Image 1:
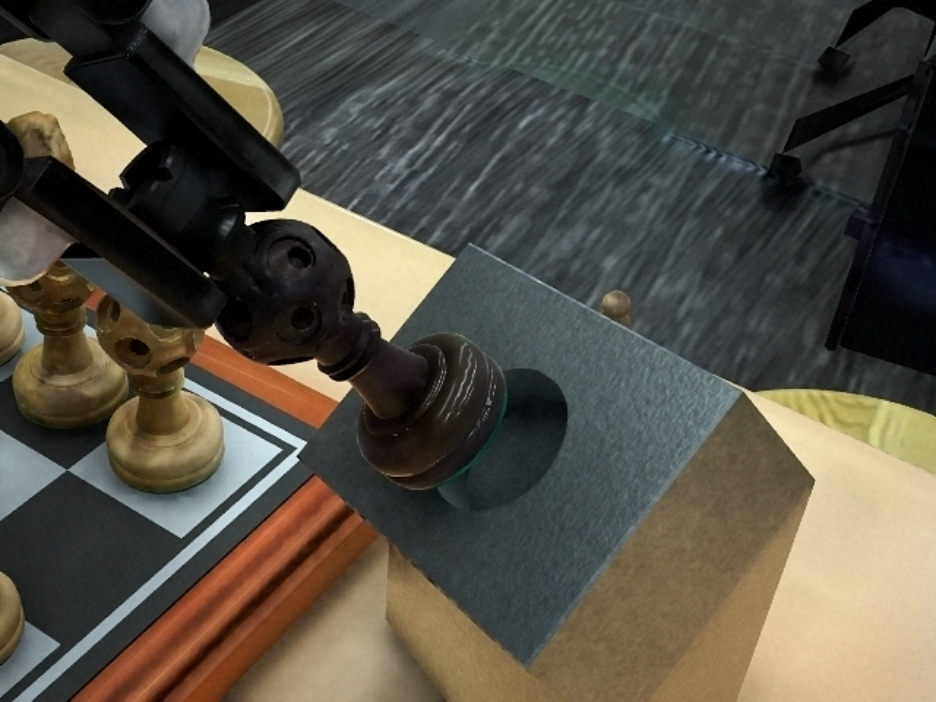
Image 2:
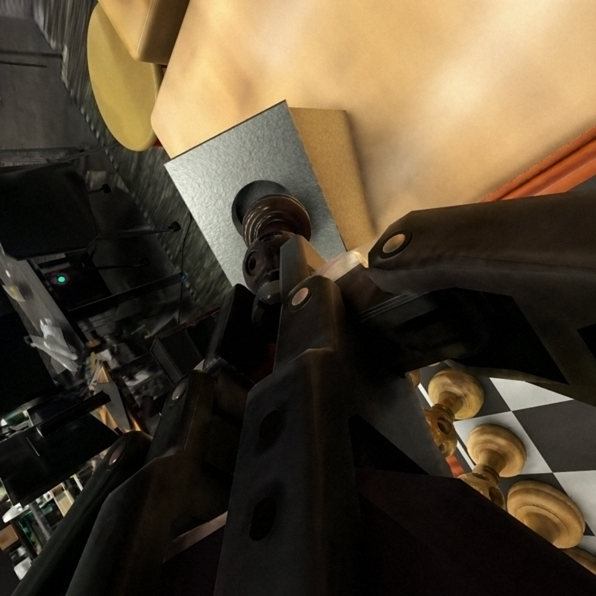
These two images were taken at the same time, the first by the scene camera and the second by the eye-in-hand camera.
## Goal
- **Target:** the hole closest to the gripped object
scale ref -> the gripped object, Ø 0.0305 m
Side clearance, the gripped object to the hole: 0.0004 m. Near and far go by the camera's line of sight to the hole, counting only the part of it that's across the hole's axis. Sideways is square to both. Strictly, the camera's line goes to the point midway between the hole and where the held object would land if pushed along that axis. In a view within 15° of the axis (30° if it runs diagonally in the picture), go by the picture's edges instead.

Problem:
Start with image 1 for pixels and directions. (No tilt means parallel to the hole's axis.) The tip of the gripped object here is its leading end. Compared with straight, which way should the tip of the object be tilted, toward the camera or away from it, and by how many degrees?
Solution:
Away from the camera, 8°
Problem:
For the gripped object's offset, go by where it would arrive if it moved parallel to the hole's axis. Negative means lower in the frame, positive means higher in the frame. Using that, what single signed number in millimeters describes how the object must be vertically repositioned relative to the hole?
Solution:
+4.1 mm
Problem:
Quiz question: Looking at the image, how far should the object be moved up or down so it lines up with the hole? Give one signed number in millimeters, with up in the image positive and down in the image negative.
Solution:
+4.1 mm
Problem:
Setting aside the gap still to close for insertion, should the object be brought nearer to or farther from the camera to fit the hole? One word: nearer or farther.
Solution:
nearer
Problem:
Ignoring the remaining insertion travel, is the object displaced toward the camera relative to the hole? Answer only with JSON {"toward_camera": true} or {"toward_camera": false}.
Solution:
{"toward_camera": false}
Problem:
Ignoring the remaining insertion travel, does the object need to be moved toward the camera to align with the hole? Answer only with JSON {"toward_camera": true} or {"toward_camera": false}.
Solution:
{"toward_camera": true}
